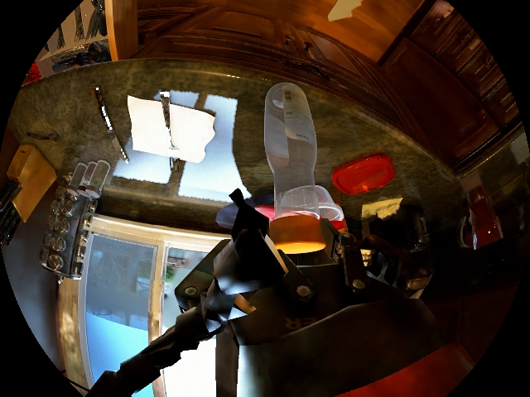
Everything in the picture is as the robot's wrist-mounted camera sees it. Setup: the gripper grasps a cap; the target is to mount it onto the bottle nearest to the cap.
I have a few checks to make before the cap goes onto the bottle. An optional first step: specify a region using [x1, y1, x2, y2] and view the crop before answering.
[240, 180, 350, 290]
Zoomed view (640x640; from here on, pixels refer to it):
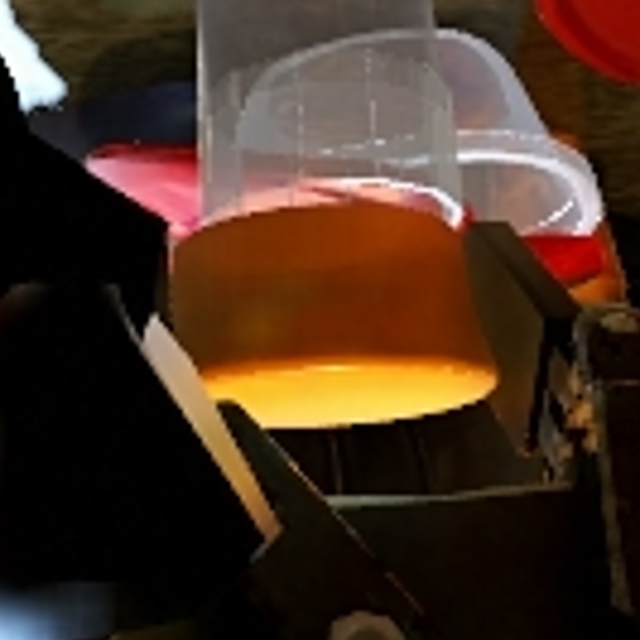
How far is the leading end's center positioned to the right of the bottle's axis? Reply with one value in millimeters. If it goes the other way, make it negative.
-3
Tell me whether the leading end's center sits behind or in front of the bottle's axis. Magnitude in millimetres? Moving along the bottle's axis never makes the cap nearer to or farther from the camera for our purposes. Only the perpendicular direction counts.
Unclear from this view: probably between 2 mm in front and 8 mm behind. A closer look or another angle would help.
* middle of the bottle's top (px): [332, 227]
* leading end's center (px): [316, 252]
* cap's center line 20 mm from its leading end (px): [323, 379]
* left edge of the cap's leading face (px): [172, 261]
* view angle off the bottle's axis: 71°
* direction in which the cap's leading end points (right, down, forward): [0.00, -0.90, 0.43]
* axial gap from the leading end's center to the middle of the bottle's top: 3 mm
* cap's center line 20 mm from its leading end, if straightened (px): [322, 379]
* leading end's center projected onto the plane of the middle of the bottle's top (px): [315, 234]
